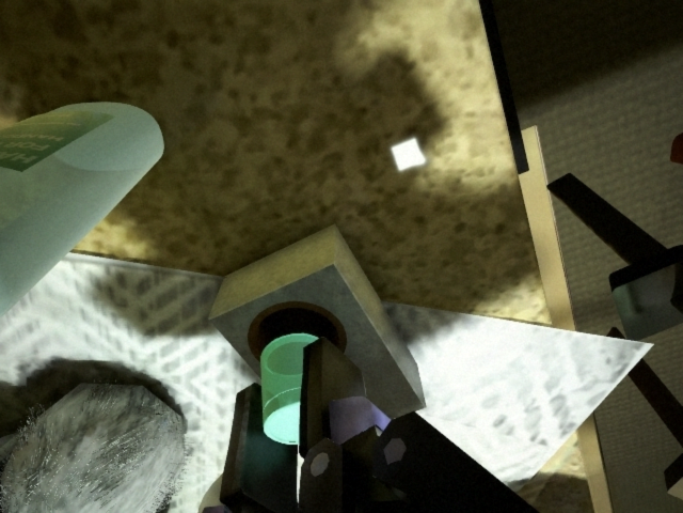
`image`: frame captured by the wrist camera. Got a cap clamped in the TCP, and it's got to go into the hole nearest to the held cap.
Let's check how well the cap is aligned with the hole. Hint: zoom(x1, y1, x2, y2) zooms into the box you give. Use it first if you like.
zoom(210, 260, 380, 430)
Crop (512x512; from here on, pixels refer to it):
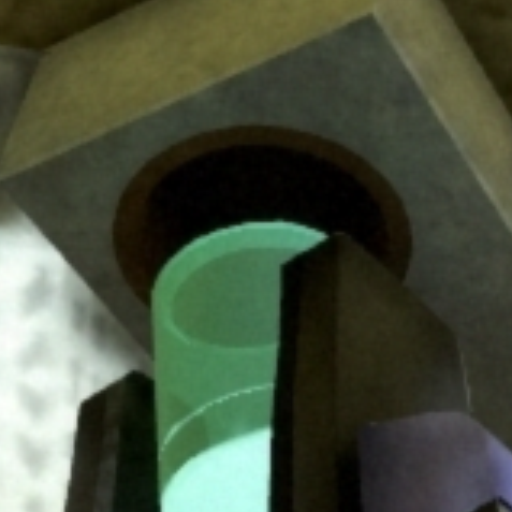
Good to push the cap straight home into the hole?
No. Swing the cap's back end 11° left and 6° toward the camera, pivoting on its leading end. Shift the cap 3.8 mm toward the camera. Then slide it straight in.
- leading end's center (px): [254, 288]
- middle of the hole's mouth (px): [262, 245]
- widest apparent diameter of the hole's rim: 253 px
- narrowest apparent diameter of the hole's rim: 190 px
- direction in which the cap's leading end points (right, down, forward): [-0.17, -0.62, 0.77]
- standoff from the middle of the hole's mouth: 2.9 mm
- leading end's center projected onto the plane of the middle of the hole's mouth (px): [256, 270]
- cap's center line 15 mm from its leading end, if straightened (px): [242, 392]
